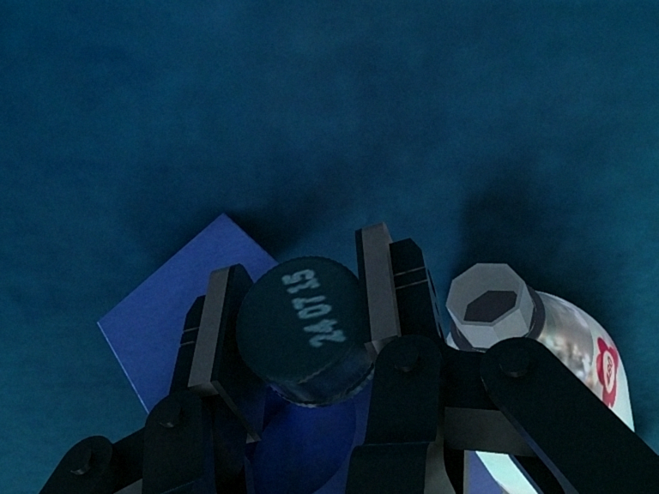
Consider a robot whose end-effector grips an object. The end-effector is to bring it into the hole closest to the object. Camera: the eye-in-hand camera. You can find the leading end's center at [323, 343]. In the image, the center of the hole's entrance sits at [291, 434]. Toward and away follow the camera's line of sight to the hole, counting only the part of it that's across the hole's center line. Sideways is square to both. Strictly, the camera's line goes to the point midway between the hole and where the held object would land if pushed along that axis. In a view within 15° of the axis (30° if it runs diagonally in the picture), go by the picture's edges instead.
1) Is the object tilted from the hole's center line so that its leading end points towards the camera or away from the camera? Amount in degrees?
14.6 degrees away
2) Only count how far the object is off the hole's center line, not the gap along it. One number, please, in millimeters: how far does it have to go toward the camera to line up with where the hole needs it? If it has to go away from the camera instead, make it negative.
+2.1 mm
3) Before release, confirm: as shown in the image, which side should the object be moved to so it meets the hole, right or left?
Left
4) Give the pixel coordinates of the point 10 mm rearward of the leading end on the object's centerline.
[309, 327]
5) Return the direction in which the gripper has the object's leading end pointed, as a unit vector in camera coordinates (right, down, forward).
[0.30, 0.47, 0.83]
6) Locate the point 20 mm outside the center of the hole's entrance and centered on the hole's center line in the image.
[249, 394]
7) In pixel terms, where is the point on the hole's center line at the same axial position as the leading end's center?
[265, 409]
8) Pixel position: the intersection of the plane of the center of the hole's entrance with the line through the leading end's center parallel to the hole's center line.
[346, 370]
